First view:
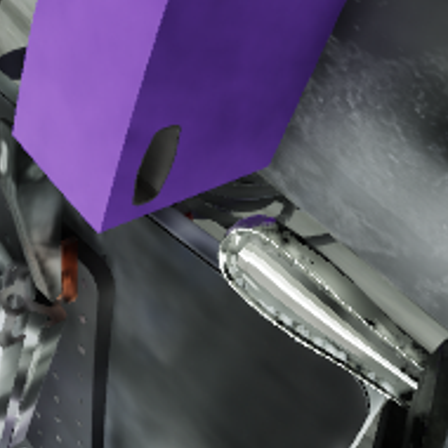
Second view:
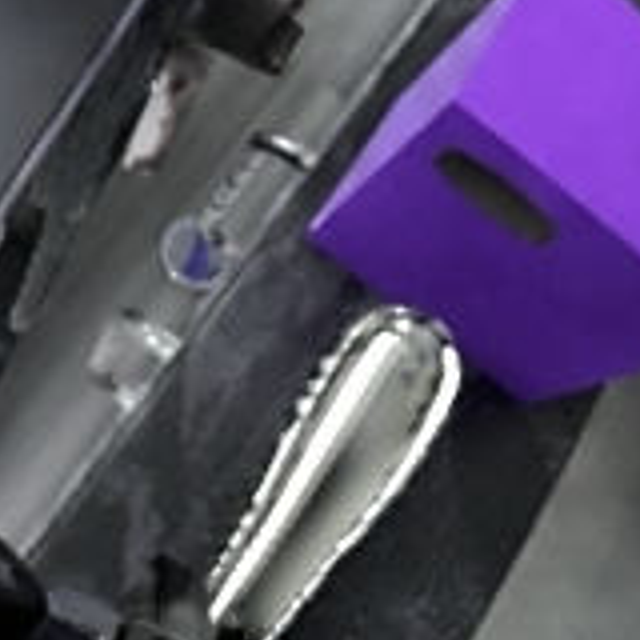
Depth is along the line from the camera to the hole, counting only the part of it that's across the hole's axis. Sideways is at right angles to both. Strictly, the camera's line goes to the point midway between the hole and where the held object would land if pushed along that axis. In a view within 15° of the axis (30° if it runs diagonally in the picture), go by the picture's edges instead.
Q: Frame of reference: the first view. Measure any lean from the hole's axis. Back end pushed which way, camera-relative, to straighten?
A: Toward the camera.

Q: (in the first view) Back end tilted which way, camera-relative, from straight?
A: Away from the camera.

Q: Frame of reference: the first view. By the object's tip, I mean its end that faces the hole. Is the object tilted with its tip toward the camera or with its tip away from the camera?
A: It's tilted 3° with its tip toward the camera.

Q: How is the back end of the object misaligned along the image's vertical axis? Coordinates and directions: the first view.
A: Tilted up
